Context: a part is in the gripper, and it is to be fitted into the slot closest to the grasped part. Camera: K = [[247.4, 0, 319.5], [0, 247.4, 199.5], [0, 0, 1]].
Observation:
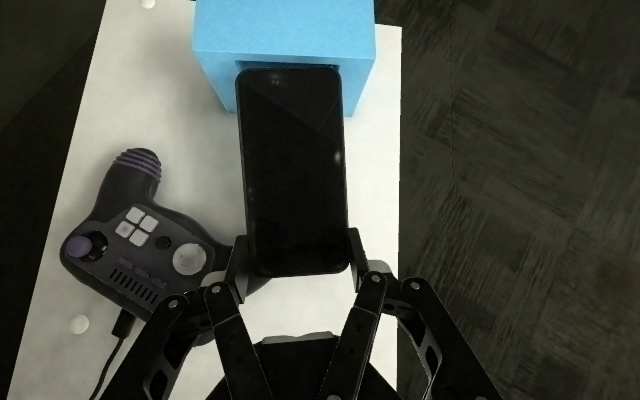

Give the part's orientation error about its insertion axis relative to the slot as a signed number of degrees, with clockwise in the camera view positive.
-2°

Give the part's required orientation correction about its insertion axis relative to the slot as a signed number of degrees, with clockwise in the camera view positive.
2°

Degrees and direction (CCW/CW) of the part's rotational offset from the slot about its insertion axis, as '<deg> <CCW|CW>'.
2 CCW

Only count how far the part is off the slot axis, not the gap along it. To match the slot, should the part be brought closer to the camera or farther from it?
Farther

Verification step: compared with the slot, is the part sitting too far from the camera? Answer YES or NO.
NO

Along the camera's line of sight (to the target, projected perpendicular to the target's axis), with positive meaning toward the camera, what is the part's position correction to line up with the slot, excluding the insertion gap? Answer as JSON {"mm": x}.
{"mm": -12.0}

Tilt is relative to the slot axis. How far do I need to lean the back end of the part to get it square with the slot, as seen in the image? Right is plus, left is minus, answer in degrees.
-5°

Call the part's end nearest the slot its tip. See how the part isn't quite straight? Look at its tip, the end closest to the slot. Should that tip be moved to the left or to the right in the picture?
Right

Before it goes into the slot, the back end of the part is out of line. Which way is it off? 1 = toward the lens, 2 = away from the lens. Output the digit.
2
